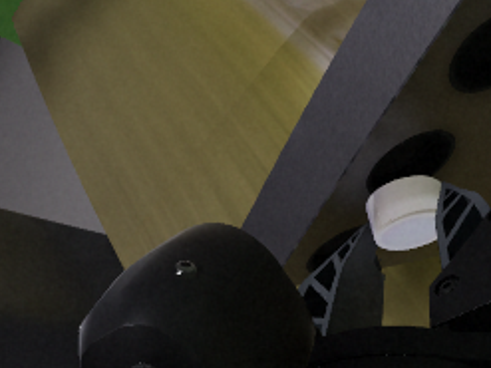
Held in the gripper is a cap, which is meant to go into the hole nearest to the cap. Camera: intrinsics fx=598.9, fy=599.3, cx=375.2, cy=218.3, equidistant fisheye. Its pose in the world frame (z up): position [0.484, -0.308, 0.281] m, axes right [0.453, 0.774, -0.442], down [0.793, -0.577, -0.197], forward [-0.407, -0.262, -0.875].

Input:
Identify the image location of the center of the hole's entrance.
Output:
(411, 164)

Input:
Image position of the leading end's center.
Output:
(404, 196)

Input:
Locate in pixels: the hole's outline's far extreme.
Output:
(421, 181)

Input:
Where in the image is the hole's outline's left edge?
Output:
(373, 188)

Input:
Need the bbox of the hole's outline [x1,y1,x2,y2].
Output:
[371, 133, 450, 193]

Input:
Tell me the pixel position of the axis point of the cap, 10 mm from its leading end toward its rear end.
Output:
(411, 221)

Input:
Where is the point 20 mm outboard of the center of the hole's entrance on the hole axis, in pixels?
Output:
(441, 211)

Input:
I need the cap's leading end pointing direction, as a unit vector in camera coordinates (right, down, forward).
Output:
[-0.24, -0.86, 0.46]

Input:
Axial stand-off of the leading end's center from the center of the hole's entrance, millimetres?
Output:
5.1 mm

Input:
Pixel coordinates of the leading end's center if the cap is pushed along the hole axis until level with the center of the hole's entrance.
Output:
(397, 185)

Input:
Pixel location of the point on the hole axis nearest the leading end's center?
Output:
(419, 176)

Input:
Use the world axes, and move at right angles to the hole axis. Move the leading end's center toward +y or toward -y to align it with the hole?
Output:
+y

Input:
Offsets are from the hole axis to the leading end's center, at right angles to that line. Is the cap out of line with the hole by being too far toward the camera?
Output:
No

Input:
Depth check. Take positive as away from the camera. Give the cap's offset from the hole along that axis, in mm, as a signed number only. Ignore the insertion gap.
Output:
+7.6

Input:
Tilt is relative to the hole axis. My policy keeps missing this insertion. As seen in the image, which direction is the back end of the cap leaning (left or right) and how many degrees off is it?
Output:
Left, 12.2 degrees

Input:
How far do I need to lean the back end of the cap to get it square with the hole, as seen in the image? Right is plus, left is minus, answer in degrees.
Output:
12.2°

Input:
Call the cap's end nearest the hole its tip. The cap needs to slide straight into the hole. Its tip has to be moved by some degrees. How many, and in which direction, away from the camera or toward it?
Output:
5.1 degrees, toward the camera.

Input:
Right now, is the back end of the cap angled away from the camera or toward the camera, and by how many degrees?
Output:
Toward the camera, 5.1 degrees

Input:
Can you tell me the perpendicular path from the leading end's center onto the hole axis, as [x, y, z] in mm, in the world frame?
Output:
[0.0, 9.4, 5.8]

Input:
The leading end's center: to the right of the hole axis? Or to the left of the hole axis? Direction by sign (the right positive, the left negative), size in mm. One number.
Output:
-8.1

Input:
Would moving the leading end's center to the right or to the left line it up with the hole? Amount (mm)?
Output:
Right, 8.1 mm

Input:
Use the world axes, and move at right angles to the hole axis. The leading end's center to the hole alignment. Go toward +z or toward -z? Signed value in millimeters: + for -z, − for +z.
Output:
-5.8
